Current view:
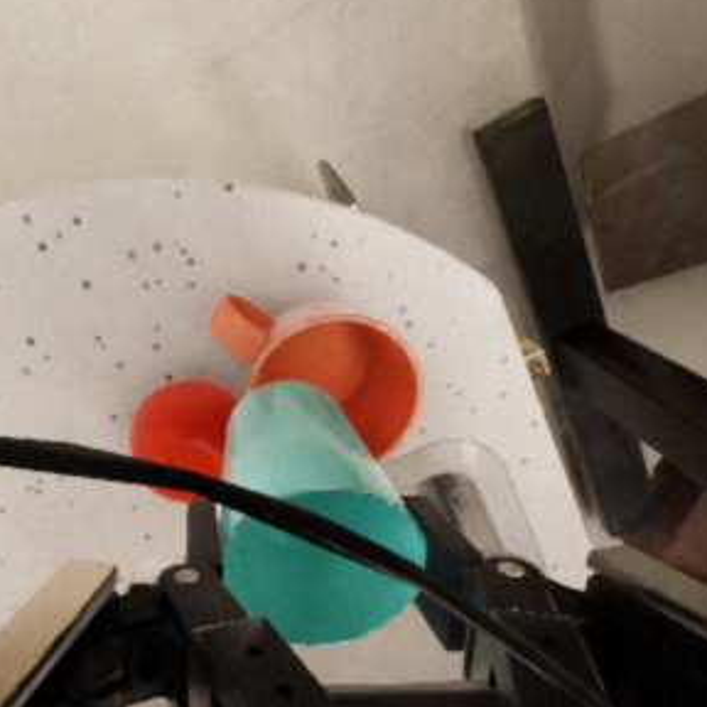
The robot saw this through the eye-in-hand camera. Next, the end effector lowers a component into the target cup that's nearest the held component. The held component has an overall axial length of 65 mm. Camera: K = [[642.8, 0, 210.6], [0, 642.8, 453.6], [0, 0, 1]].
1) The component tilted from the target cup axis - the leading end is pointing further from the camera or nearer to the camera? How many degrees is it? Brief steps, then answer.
If it were straight, the component would be seen about 27° from end-on
It's seen about 31° from end-on
Its back end leans 31 - 27 = 4° further from the camera, so its leading end points nearer to the camera
=> Nearer, 4°
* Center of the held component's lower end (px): [285, 432]
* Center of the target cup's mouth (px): [333, 402]
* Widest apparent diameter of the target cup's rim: 170 px
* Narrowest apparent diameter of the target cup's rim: 148 px
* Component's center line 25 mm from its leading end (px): [295, 476]
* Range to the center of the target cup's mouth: 21.4 cm
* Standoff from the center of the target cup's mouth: 11.1 mm
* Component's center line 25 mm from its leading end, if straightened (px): [293, 471]
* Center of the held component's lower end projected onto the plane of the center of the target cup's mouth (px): [281, 417]
